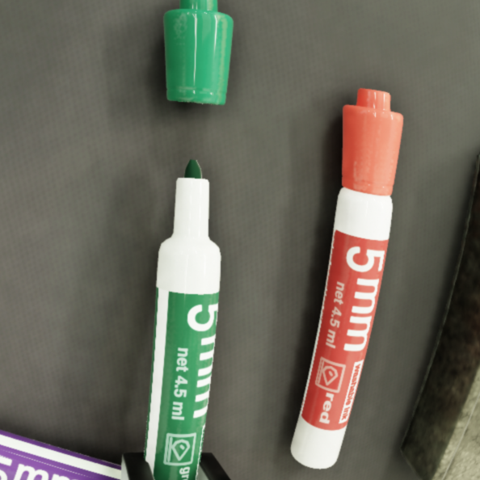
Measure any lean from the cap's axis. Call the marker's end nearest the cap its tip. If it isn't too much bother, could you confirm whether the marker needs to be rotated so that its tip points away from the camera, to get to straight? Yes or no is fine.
No

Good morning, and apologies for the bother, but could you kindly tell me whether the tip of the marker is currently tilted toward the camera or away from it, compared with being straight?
Away

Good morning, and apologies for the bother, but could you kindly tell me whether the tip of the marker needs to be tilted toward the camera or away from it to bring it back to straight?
Toward

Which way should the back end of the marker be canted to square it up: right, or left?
It should be canted left.
